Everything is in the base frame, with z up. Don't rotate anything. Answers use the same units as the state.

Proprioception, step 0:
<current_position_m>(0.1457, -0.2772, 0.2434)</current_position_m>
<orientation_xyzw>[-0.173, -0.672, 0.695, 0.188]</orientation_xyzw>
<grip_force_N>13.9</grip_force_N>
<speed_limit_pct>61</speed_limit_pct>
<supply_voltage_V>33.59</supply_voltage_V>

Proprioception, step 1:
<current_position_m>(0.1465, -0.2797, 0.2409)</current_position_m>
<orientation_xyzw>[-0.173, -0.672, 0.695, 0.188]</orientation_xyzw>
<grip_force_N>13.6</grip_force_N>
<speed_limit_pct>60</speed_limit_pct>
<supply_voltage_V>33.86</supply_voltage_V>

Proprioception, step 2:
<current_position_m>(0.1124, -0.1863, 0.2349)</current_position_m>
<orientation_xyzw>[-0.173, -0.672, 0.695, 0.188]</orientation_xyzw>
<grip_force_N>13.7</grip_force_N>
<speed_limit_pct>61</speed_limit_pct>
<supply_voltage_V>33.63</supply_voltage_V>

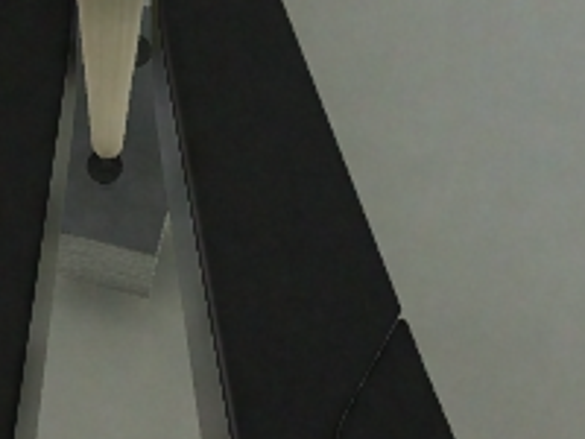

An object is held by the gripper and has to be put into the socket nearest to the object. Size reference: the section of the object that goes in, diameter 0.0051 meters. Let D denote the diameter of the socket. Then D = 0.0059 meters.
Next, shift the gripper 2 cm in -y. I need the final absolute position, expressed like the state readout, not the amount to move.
(0.1124, -0.2063, 0.2349)
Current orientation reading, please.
[-0.173, -0.672, 0.695, 0.188]
